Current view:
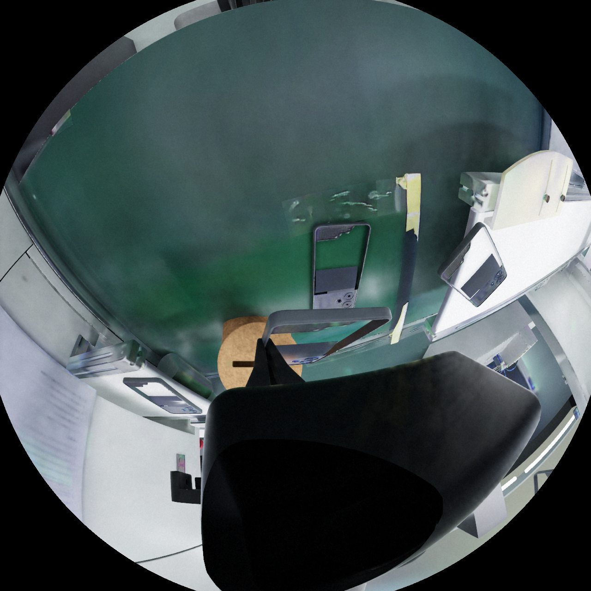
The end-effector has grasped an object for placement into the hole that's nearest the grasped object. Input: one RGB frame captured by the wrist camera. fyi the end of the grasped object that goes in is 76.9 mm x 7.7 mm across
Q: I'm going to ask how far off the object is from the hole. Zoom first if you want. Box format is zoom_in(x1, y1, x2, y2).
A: zoom_in(180, 260, 370, 450)
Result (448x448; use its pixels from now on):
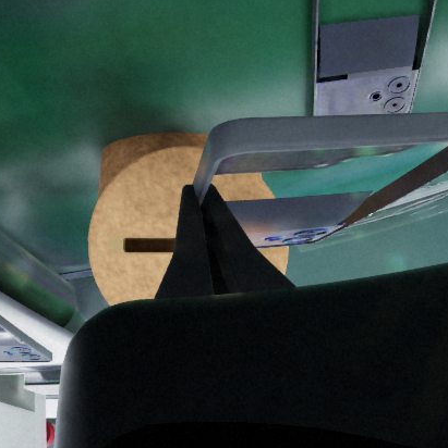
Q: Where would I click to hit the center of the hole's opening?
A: (189, 245)
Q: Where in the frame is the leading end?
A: (247, 242)
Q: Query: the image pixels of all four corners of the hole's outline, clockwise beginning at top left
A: (123, 237), (254, 236), (255, 250), (123, 252)
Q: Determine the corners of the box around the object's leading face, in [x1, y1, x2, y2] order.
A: [181, 231, 310, 253]
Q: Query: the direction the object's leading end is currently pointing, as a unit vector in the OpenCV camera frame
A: [-0.22, 0.46, 0.86]
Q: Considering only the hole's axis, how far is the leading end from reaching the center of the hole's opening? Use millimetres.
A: Hard to tell from nearly end-on: roughly 29 to 60 mm. A look from the side would settle it.
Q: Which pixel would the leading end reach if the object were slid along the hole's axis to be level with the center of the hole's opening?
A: (237, 243)
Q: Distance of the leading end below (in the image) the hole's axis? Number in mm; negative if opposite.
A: -1.5
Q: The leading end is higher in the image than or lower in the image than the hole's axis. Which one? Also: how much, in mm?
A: Higher, 1.5 mm
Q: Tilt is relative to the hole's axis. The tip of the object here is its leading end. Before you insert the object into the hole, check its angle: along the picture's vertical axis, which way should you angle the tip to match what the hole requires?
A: Up
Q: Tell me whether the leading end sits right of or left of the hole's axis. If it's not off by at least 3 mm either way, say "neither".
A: Right
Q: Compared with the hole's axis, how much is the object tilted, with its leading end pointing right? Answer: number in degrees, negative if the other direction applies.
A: 0
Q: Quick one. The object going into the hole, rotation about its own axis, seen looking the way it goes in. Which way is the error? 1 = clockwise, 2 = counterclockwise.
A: 2
